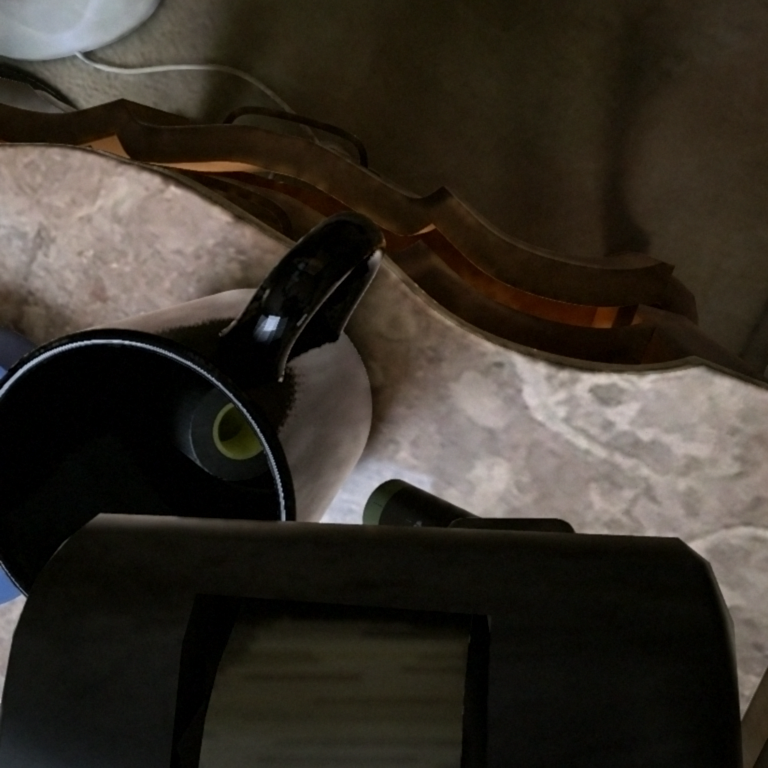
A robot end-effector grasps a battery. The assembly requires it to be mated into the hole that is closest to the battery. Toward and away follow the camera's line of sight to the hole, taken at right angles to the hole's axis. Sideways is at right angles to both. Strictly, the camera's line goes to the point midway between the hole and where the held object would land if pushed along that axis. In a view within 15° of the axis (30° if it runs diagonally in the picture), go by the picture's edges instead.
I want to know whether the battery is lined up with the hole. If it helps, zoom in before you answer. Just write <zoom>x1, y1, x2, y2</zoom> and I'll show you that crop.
<zoom>120, 320, 410, 610</zoom>
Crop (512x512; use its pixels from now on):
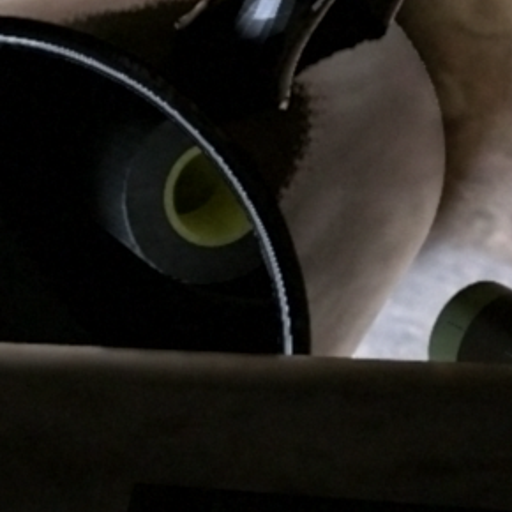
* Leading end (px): (465, 331)
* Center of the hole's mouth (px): (217, 193)
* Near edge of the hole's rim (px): (179, 171)
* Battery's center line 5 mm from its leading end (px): (492, 346)
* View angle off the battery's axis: 47°
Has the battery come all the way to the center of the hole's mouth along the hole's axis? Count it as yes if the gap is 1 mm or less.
No
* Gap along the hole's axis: 74.5 mm
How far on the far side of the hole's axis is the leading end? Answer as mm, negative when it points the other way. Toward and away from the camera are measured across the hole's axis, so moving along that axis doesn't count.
+3.6
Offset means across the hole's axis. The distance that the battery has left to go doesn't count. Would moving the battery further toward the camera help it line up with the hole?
Yes
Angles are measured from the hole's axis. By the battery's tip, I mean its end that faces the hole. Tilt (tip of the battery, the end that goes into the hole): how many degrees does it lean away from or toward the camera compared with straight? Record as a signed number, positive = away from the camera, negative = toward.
-11°
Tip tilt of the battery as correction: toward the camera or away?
As correction, the tip should be tilted 11° away from the camera.
